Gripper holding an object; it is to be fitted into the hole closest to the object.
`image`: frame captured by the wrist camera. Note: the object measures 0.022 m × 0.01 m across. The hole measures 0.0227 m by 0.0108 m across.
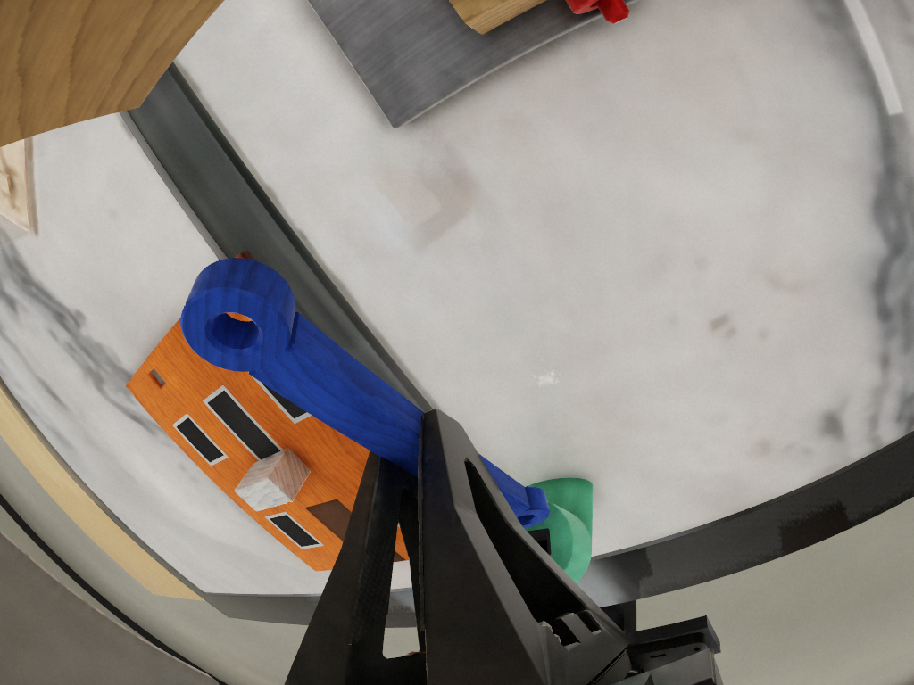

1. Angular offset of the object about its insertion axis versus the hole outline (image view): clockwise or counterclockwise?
counterclockwise
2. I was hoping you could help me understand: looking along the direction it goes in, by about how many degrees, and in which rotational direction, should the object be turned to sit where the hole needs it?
12° clockwise
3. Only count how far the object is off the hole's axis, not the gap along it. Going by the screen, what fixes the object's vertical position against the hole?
Bring it lower
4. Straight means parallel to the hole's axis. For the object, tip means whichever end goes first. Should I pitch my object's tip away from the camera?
Yes.
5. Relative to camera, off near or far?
Near
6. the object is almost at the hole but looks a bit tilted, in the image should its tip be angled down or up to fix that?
its tip should be angled up.
